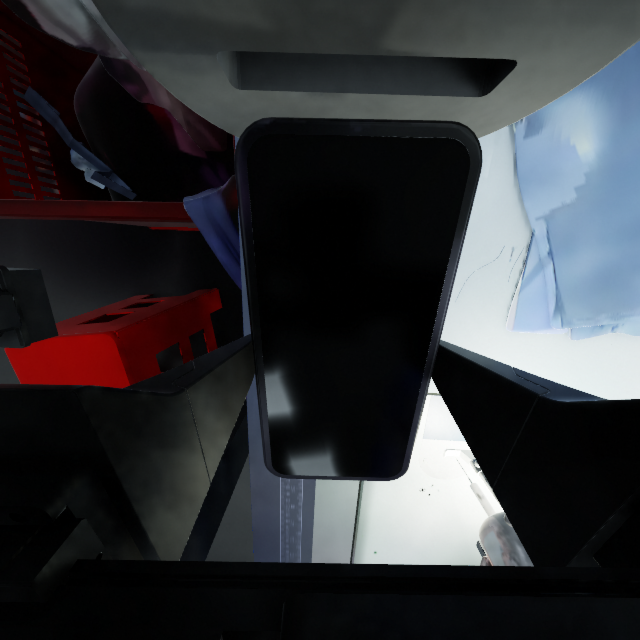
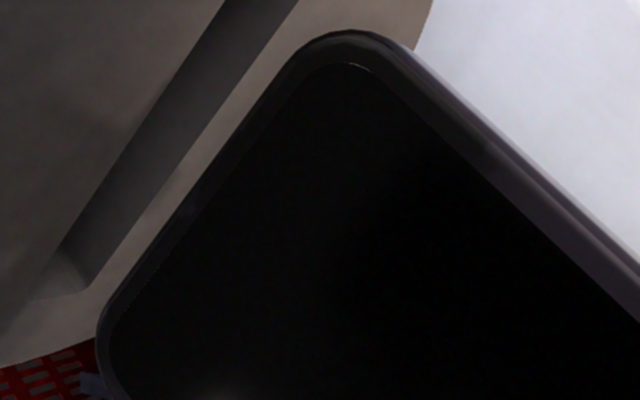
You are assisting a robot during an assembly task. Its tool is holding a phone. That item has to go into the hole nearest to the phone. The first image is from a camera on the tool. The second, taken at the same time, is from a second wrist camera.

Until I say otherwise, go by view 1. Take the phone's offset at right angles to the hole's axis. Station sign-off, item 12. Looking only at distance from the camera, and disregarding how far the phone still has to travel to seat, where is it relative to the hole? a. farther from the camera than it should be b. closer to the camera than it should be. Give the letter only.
a

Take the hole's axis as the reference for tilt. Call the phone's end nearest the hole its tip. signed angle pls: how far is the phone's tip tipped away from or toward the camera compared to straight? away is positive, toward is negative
-6°

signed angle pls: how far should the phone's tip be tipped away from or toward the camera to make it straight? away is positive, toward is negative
+6°

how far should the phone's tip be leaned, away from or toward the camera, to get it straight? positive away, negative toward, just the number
+6°
